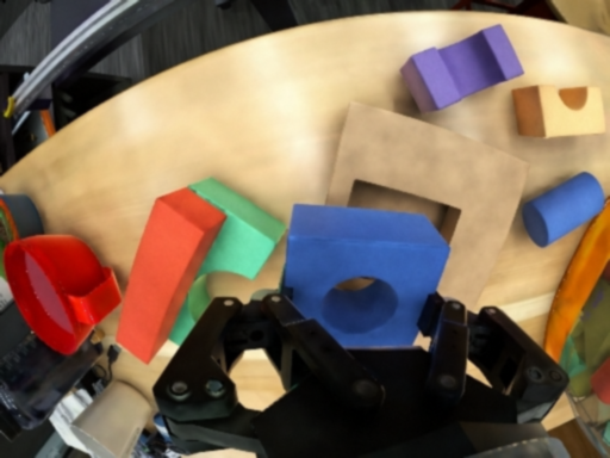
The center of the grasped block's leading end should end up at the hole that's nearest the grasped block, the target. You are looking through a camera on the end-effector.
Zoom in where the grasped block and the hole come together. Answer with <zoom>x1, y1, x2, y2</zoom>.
<zoom>160, 90, 490, 420</zoom>
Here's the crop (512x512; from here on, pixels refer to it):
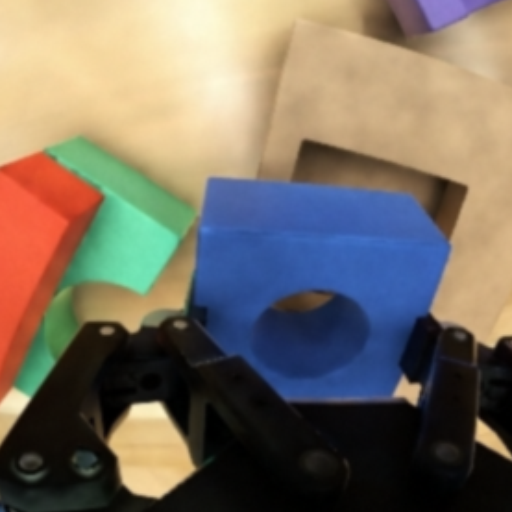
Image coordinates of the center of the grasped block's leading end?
[298, 273]
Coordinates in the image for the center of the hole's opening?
[363, 246]
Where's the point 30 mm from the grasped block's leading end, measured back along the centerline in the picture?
[308, 324]
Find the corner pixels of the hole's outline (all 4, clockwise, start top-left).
[301, 137], [469, 185], [409, 335], [256, 301]
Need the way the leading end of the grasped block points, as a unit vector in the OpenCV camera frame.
[0.02, -0.45, 0.89]
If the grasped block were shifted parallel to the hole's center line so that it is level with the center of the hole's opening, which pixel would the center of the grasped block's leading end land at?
[297, 251]
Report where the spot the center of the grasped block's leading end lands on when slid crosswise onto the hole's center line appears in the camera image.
[372, 268]
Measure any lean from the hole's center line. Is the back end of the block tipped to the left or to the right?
right
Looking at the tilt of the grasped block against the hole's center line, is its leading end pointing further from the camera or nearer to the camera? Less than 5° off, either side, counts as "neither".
nearer
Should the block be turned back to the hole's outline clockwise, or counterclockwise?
clockwise
